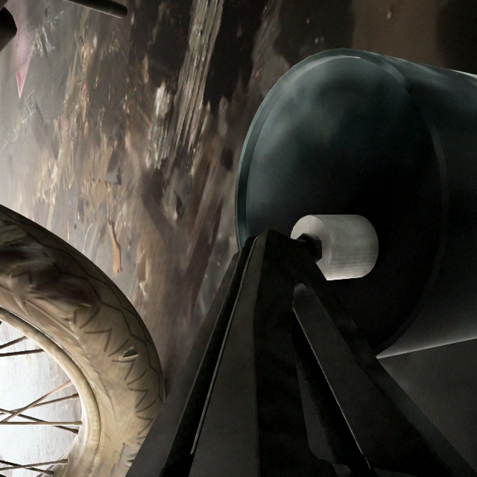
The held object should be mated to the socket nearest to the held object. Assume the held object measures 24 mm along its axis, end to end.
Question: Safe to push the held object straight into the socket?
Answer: No. Swing the held object's tail end 3 deg down in the image and 12 deg away from the camera, pivoting on its leading end. Shift the held object 1 mm up in the image and 3 mm away from the camera. Then guide it straight in.
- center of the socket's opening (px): (309, 248)
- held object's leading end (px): (311, 250)
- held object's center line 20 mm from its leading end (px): (261, 248)
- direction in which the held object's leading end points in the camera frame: [0.72, 0.04, 0.70]
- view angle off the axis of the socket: 50 deg
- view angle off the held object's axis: 38 deg
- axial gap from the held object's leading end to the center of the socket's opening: 2 mm
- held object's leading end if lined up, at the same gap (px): (305, 248)
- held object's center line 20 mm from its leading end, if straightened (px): (251, 253)
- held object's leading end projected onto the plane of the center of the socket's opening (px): (316, 249)
